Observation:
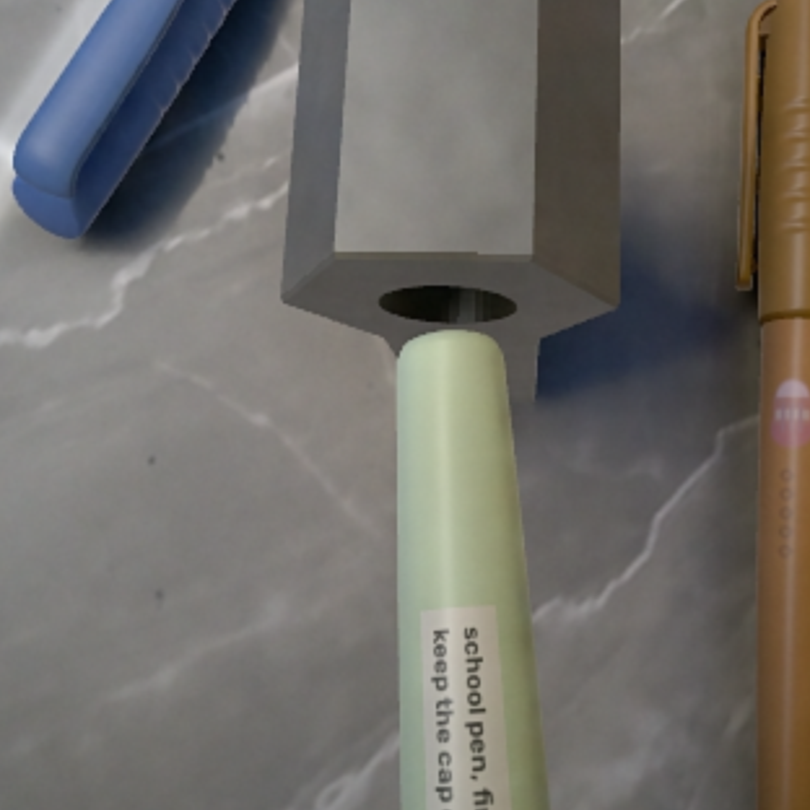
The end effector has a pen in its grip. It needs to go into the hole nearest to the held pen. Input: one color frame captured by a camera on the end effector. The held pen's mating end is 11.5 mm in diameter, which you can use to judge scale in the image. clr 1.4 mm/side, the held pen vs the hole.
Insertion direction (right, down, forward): [0.03, -0.98, 0.21]
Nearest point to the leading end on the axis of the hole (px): (445, 365)
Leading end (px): (449, 342)
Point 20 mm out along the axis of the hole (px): (439, 502)
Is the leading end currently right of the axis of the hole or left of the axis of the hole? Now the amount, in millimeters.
0.3 mm right
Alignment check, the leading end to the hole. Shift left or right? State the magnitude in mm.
0.3 mm left
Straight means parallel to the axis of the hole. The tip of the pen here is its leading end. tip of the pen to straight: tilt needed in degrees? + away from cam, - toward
-8.8°
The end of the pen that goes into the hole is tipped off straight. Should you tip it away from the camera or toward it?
toward
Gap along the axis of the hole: 6.2 mm
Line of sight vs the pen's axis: 67.9 degrees
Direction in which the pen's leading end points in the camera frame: [-0.06, -0.93, 0.36]
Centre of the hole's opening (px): (447, 305)
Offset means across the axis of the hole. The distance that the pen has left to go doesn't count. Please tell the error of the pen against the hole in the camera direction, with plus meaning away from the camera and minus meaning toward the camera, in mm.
-9.9 mm
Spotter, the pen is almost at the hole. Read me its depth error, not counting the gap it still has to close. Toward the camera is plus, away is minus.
+9.9 mm
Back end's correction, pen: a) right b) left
b
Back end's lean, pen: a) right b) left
a
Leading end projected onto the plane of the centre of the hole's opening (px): (451, 277)
